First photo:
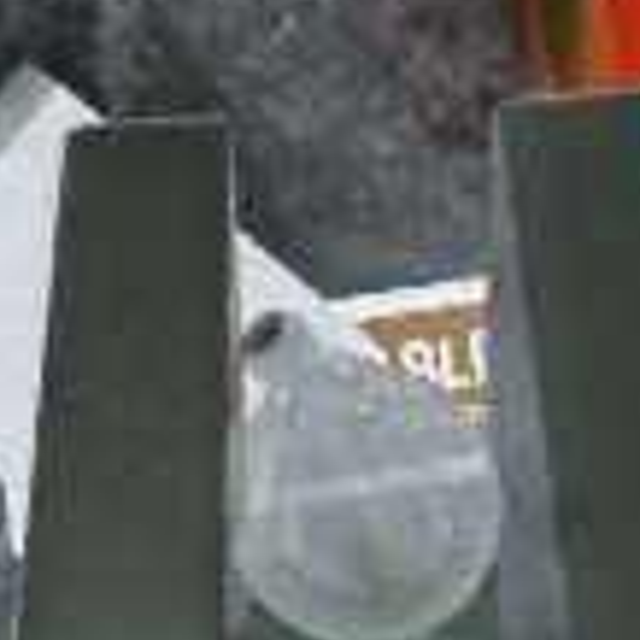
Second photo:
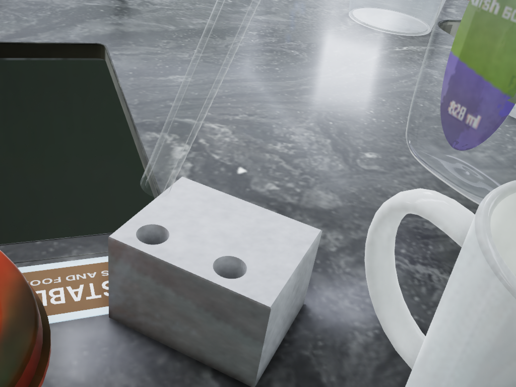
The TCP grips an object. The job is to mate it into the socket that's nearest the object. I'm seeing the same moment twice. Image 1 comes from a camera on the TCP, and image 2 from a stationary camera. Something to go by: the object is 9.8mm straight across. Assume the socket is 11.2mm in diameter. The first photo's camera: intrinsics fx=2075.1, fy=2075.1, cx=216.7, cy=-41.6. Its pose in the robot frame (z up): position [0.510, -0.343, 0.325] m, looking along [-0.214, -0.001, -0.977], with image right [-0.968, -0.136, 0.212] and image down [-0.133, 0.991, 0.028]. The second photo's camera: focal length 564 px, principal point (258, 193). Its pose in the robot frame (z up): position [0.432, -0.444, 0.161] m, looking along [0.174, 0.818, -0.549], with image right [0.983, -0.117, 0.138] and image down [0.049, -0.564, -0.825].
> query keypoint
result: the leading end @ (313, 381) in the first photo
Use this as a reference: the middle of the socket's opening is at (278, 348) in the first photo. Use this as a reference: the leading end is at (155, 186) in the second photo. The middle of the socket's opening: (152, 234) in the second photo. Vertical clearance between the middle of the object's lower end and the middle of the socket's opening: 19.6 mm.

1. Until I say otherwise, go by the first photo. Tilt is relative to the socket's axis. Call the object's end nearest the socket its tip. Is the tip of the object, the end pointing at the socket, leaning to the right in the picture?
Yes
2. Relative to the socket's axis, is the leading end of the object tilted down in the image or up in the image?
down
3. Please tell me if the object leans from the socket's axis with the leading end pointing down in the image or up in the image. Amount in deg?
down, 12°
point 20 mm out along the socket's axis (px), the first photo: (314, 380)
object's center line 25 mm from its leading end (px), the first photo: (315, 385)
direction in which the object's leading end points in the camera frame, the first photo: [0.04, 0.18, 0.98]
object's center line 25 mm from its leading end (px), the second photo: (180, 128)
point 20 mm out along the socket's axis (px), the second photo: (155, 185)
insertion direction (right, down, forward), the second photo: [-0.14, 0.82, 0.55]
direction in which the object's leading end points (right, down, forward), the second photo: [-0.42, 0.67, 0.61]
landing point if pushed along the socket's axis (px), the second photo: (152, 233)
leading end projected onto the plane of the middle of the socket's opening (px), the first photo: (278, 350)
